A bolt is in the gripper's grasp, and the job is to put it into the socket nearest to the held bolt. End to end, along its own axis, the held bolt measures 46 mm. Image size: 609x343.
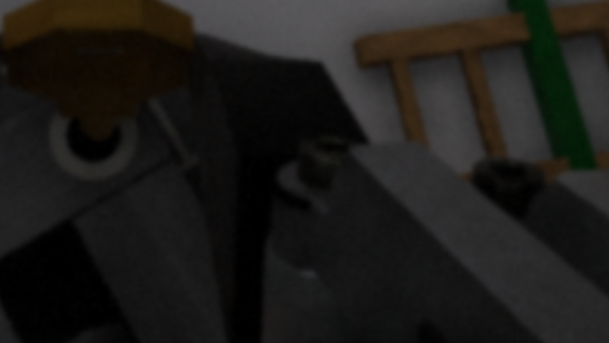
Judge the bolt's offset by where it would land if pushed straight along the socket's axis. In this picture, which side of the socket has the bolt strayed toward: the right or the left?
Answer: It has strayed toward the right.
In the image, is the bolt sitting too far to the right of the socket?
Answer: Yes
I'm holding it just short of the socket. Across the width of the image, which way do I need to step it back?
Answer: To the left.
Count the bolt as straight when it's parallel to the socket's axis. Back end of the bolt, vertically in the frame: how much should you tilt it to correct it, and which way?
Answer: 10°, down
